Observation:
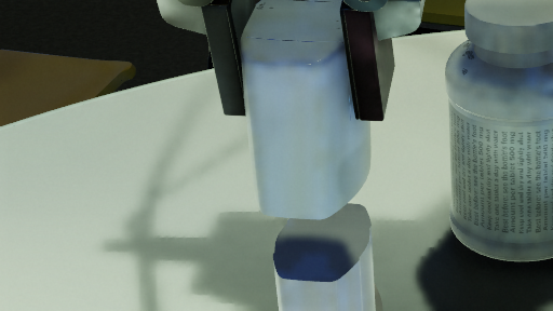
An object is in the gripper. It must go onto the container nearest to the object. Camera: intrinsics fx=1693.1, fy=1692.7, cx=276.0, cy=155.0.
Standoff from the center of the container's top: 24.7 mm
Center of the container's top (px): x=322, y=239

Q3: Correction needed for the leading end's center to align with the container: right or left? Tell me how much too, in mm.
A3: 1.1 mm right

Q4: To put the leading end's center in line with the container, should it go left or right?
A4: Right
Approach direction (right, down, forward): [0.08, 0.87, 0.48]
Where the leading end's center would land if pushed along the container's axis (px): x=318, y=251
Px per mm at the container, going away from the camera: 1.9

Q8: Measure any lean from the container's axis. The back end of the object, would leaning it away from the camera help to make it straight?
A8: Yes

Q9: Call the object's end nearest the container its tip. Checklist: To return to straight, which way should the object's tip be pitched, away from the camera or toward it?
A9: The tip should be pitched 2° toward the camera.
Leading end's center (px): x=312, y=171
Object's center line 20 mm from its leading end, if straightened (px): x=307, y=104
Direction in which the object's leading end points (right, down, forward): [0.07, 0.86, 0.51]

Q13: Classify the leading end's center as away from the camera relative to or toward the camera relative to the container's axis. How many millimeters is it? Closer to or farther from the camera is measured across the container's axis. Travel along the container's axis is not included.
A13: 5.7 mm toward
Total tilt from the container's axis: 2 deg
